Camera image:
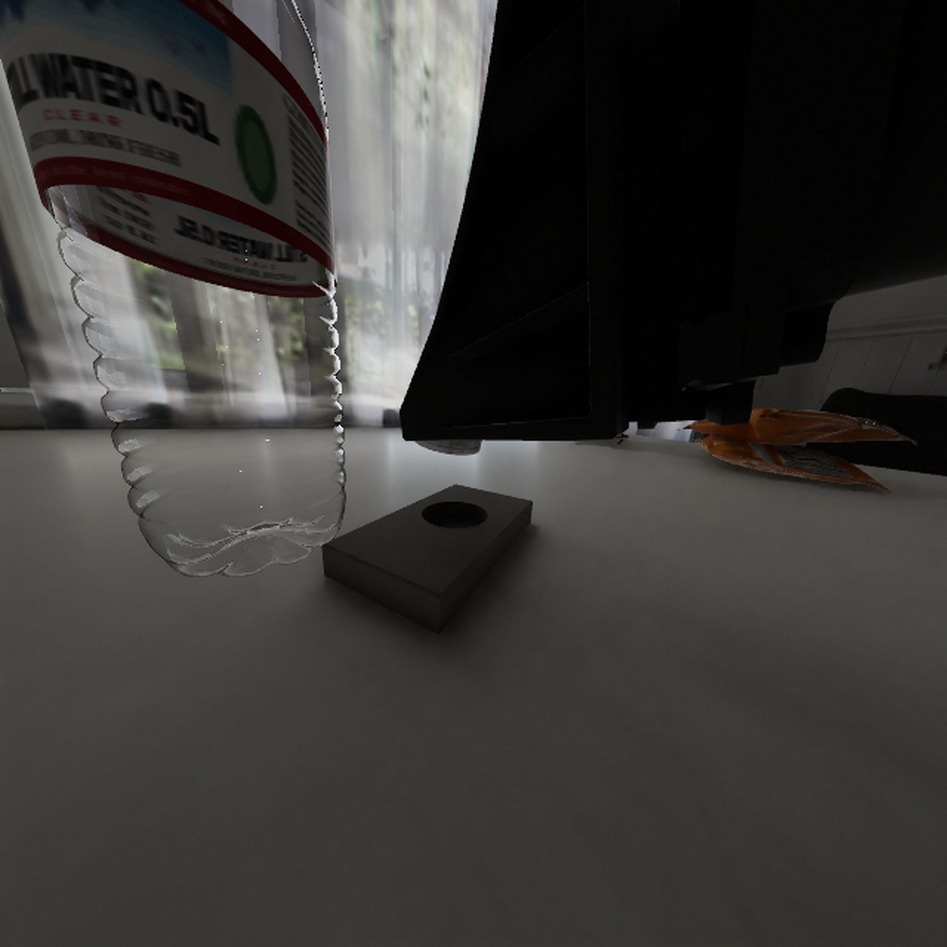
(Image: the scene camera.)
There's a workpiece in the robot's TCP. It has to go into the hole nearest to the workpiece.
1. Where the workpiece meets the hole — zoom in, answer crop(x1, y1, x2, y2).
crop(340, 390, 510, 560)
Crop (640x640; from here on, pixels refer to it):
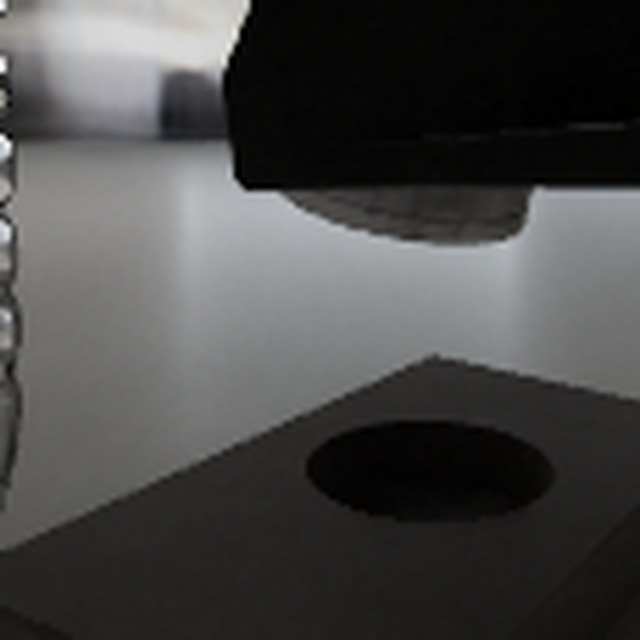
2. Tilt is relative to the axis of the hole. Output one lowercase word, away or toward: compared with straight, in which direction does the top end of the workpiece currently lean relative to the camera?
toward
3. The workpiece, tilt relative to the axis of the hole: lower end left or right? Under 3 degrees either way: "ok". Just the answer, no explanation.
Left
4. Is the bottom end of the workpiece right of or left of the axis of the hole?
Left
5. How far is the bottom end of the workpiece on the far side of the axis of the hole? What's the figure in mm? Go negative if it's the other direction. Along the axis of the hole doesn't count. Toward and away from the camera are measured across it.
0.5
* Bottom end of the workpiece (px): [402, 199]
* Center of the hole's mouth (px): [431, 465]
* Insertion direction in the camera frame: [-0.06, 0.96, 0.26]
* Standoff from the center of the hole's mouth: 31.7 mm
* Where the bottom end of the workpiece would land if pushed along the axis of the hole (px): [393, 462]
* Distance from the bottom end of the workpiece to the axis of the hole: 4.6 mm
